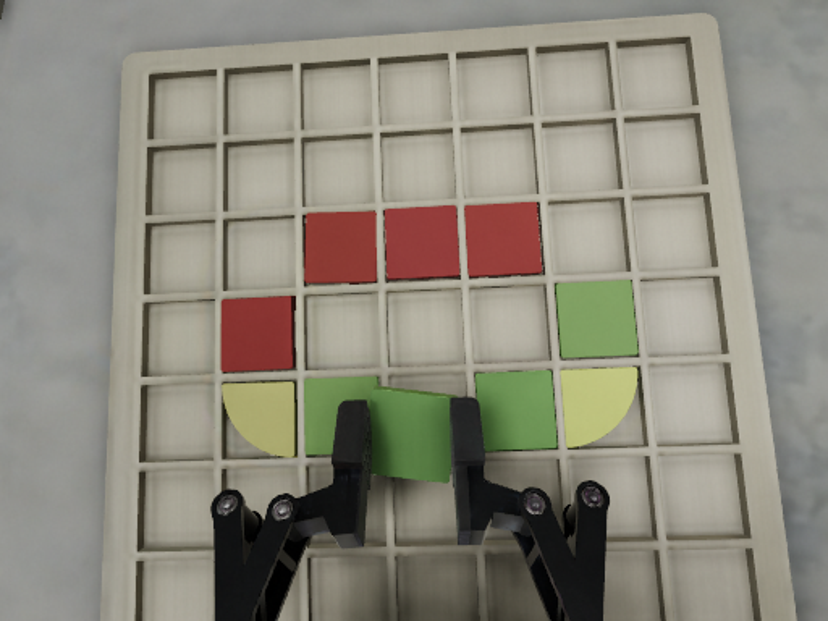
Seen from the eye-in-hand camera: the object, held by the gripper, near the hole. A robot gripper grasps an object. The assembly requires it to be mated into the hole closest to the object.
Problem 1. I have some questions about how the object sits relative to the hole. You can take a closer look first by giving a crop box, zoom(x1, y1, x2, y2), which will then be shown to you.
zoom(300, 320, 500, 520)
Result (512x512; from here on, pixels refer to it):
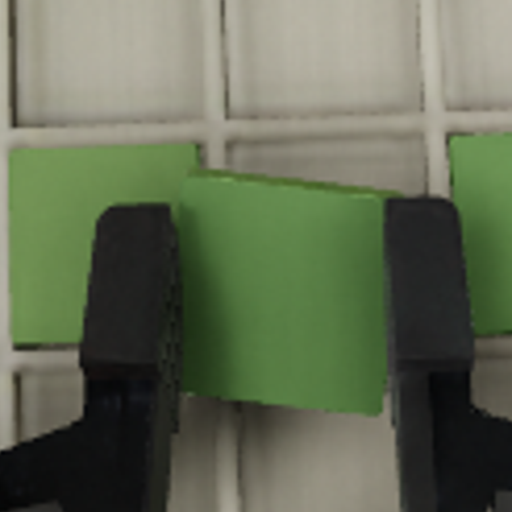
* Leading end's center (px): (283, 285)
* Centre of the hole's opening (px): (330, 238)
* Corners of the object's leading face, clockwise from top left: (185, 165), (407, 191), (380, 403), (162, 377)
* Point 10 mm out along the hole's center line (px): (329, 248)
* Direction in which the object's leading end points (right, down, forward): [0.03, -0.09, 1.00]

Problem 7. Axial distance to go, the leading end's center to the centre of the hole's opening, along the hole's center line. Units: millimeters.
Hard to tell when looking along the axis: about 8 to 25 mm. A side view would help.
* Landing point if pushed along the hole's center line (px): (291, 263)

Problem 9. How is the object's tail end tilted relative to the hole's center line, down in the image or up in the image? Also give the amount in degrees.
Unclear from this view: probably between 2 deg up and 32 deg down. I'd look again from closer, or from another side.

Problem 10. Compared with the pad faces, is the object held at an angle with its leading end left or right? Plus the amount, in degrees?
Can't tell exactly from this view: probably between 24 deg left and 6 deg right. A closer look or another angle would help.

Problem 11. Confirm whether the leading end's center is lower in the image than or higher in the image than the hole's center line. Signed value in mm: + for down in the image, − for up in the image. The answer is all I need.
3.3

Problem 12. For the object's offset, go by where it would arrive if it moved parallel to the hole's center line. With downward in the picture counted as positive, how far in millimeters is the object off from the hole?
+3.3 mm

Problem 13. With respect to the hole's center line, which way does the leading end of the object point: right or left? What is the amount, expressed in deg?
Hard to tell from this view: somewhere between 22 deg left and 12 deg right. I'd look again from closer, or from another side.

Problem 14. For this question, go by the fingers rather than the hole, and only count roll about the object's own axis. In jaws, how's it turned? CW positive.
+9°

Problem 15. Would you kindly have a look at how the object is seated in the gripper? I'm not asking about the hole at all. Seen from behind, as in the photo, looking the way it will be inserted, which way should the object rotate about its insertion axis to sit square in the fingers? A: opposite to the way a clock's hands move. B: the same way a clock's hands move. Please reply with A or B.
A

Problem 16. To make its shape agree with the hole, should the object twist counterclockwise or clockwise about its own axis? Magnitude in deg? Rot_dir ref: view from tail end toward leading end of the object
9 deg counterclockwise

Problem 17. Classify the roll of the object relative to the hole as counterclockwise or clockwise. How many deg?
9 deg clockwise
